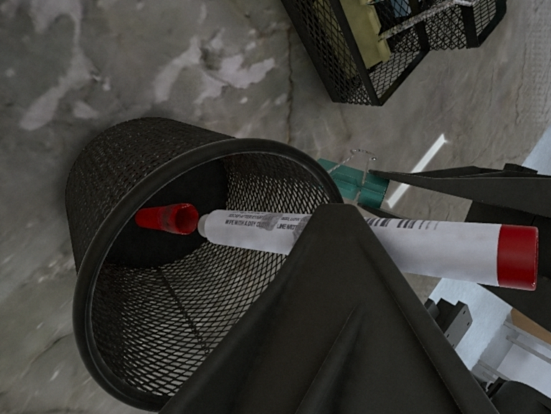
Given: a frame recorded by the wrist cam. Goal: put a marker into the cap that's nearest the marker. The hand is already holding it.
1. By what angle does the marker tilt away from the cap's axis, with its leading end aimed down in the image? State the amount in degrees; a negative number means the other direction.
-2.1
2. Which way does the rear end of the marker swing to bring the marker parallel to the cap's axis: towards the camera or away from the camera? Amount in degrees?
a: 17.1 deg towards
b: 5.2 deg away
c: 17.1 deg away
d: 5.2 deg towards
b
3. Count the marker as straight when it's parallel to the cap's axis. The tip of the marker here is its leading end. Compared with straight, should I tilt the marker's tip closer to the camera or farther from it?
Closer to the camera.
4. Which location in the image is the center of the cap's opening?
[186, 218]
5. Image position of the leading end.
[196, 224]
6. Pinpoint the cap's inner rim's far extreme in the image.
[197, 219]
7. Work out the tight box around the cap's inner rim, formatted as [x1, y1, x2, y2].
[175, 205, 197, 232]
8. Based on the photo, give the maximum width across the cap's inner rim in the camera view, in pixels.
28 px
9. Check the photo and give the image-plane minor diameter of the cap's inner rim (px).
22 px
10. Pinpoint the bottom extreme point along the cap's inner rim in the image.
[186, 232]
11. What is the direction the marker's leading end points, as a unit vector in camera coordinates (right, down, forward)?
[-0.76, -0.02, 0.65]
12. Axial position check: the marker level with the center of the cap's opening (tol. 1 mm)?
No
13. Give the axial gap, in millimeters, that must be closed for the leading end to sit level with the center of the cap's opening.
7 mm
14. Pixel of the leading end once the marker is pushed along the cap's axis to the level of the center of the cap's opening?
[186, 224]
